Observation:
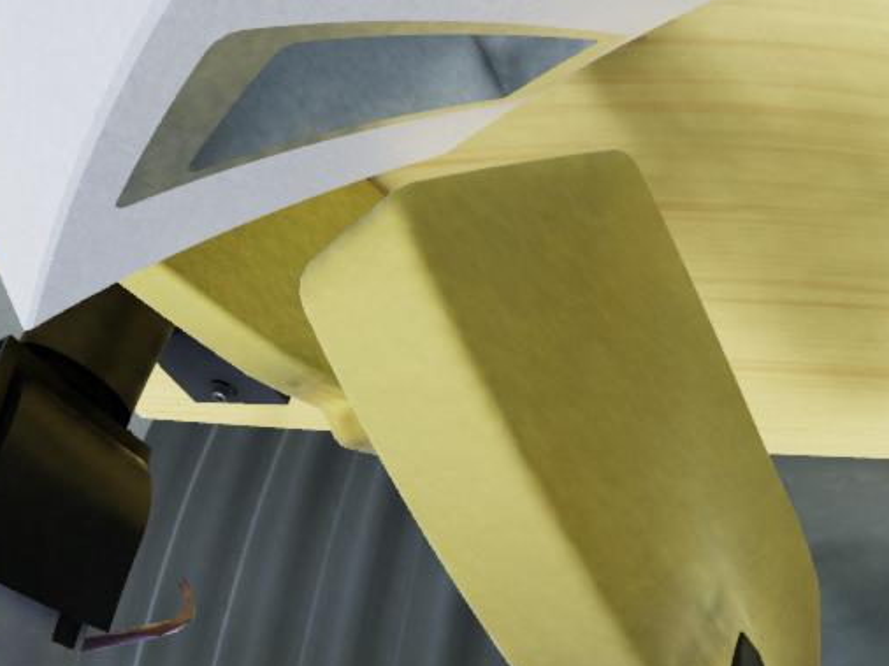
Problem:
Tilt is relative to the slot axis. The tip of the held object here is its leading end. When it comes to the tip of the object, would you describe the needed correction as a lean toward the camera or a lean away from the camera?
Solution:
Toward
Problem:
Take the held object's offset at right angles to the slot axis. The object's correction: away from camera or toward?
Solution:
Toward the camera.
